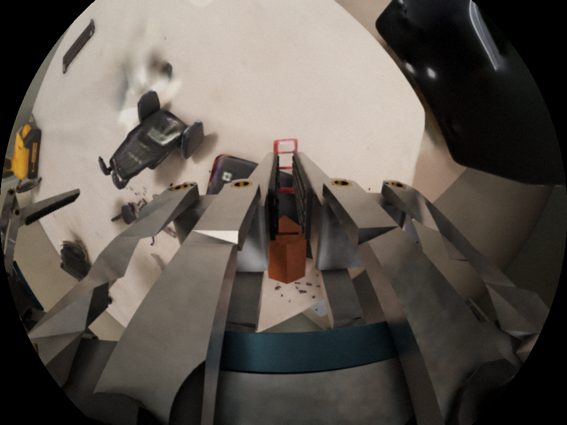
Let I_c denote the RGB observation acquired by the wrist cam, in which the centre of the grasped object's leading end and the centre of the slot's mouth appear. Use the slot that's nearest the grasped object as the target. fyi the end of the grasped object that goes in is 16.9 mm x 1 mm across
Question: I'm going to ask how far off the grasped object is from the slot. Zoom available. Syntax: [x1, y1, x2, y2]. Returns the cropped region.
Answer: [200, 110, 360, 270]
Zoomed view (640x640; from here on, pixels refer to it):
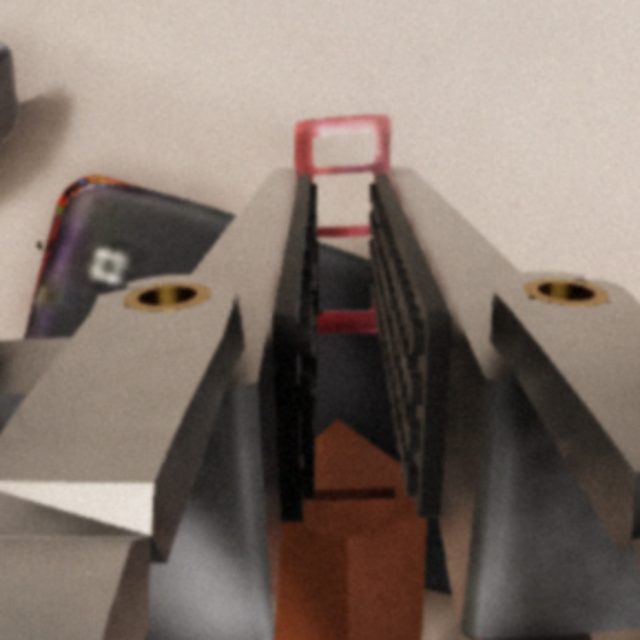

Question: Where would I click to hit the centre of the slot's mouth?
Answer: (343, 494)

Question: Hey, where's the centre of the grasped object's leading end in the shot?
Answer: (342, 333)

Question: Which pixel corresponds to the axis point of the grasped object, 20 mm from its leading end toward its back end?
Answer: (338, 226)

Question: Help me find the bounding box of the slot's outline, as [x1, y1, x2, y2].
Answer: [291, 487, 396, 501]

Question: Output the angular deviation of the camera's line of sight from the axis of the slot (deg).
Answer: 64

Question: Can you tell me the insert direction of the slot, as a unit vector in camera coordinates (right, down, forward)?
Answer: [0.02, 0.94, 0.34]

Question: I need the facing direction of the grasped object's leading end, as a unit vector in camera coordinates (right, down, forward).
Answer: [0.03, 0.88, 0.46]

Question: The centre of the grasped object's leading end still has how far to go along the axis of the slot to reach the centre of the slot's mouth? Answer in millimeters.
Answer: 34.0 mm

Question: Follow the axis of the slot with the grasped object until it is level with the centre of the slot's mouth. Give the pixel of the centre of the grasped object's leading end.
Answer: (344, 501)

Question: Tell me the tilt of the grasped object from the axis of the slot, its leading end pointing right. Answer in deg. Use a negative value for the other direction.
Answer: +1

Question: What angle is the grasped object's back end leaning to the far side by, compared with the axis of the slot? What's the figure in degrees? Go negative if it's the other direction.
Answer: -8

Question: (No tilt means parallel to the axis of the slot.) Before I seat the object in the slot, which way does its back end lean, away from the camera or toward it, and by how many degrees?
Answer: Toward the camera, by 8 degrees.

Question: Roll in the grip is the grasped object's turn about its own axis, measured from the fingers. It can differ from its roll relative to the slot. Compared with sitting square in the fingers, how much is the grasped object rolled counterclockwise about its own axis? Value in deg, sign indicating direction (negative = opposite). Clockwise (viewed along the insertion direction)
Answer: -4

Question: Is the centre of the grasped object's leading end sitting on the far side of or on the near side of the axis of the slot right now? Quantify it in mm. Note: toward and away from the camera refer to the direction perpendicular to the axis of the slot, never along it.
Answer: 3.3 mm to the near side

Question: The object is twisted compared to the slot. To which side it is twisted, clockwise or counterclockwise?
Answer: Clockwise

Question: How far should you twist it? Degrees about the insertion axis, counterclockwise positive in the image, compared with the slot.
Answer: +5
